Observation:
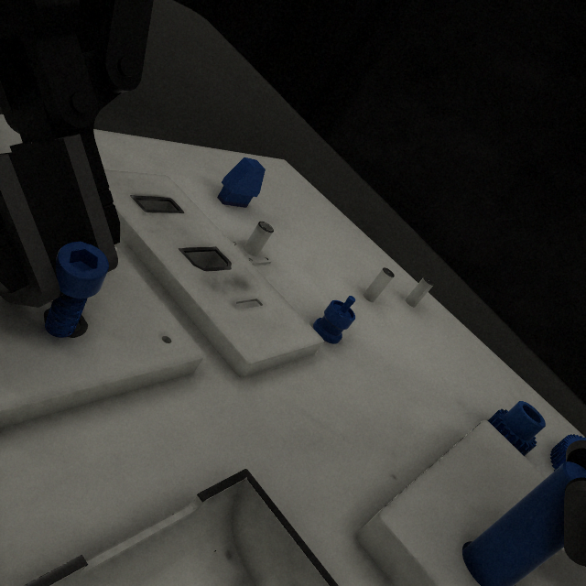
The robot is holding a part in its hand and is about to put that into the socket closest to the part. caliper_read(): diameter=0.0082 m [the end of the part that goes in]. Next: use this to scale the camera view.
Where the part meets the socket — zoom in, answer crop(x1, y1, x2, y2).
crop(0, 210, 170, 380)
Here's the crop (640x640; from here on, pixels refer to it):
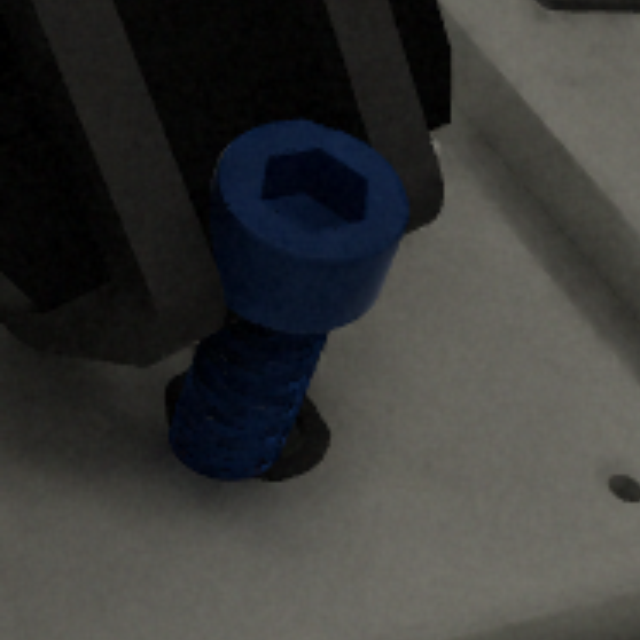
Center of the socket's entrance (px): (248, 419)
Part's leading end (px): (225, 438)
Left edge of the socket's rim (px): (191, 396)
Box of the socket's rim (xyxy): [190, 380, 304, 459]
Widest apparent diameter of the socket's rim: 120 px
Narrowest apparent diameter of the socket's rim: 72 px
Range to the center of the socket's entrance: 18.4 cm
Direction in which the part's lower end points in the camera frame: [-0.47, 0.63, 0.62]
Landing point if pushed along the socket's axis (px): (220, 450)
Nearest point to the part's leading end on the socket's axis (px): (253, 408)
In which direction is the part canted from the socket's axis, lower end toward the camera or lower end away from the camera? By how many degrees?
Away, 12°
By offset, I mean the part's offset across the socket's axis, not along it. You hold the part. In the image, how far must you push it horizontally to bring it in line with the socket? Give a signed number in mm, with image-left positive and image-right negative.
-0.9 mm
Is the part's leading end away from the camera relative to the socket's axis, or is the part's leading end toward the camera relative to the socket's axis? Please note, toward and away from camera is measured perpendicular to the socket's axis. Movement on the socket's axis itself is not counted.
Toward
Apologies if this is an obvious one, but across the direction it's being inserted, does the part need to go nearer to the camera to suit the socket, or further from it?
further
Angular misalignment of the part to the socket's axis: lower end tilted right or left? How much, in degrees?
Right, 3°
